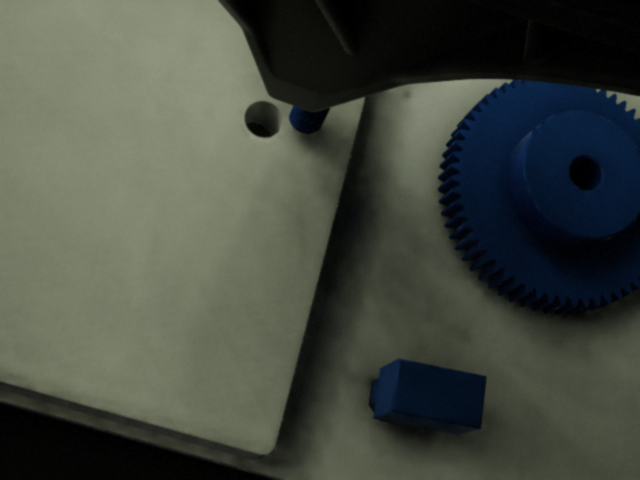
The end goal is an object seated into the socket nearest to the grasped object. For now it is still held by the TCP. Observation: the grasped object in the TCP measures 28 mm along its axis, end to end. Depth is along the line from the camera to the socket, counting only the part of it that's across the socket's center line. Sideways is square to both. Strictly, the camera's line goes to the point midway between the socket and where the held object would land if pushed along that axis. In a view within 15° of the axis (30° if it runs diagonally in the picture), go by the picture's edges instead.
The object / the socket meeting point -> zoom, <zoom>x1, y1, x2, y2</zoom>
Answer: <zoom>200, 30, 410, 240</zoom>
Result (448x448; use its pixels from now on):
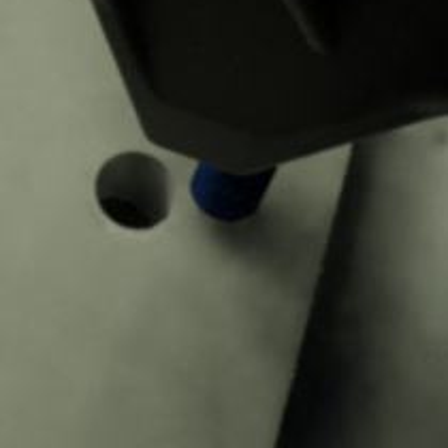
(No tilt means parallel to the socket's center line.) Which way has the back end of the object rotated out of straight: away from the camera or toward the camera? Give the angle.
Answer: Away from the camera, 6.7°
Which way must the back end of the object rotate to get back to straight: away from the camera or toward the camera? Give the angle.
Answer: Toward the camera, 6.7°
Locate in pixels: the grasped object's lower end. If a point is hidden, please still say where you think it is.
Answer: [225, 190]
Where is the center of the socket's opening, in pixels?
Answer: [136, 190]
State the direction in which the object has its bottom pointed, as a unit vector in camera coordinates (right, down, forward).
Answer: [-0.24, 0.38, 0.90]
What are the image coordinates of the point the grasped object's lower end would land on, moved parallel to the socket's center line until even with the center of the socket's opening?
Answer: [220, 199]
